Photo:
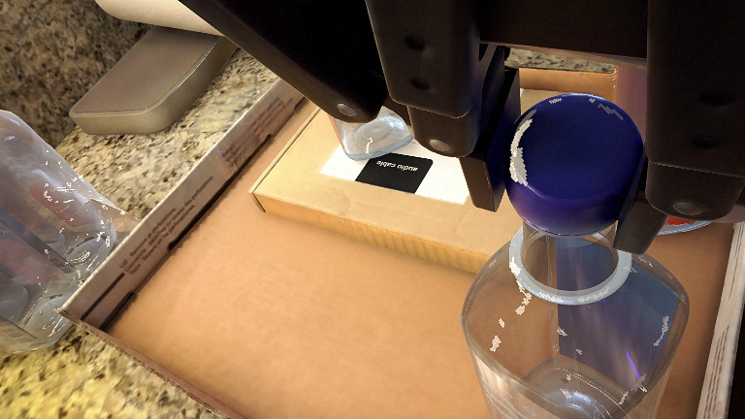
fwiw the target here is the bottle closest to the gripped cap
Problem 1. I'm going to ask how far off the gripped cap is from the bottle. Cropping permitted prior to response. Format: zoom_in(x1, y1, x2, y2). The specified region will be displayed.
zoom_in(450, 110, 720, 380)
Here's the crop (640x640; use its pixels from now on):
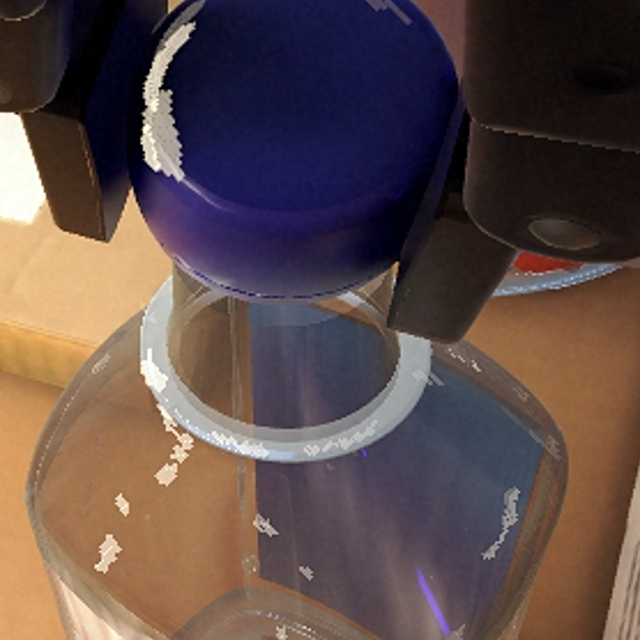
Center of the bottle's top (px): (278, 243)
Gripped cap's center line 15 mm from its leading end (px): (285, 117)
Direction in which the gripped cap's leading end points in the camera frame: [0.31, 0.34, 0.89]
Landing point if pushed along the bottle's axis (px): (279, 230)
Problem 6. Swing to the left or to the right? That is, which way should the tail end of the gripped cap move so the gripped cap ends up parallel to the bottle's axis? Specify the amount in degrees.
2.2° left
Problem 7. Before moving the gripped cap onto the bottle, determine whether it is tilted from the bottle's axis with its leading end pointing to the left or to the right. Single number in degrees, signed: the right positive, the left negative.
-2.2
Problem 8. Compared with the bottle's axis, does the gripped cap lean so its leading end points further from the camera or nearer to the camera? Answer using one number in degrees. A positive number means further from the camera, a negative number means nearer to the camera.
21.0
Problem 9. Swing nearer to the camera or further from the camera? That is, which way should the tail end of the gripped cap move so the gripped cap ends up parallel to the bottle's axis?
Further
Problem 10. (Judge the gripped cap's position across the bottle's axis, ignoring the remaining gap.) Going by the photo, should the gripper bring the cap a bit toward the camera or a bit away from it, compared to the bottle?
A bit toward the camera, 1.8 mm.
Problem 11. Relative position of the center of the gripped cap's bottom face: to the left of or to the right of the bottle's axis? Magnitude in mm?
0.1 mm right
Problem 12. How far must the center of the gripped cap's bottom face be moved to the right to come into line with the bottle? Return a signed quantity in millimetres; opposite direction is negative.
-0.1
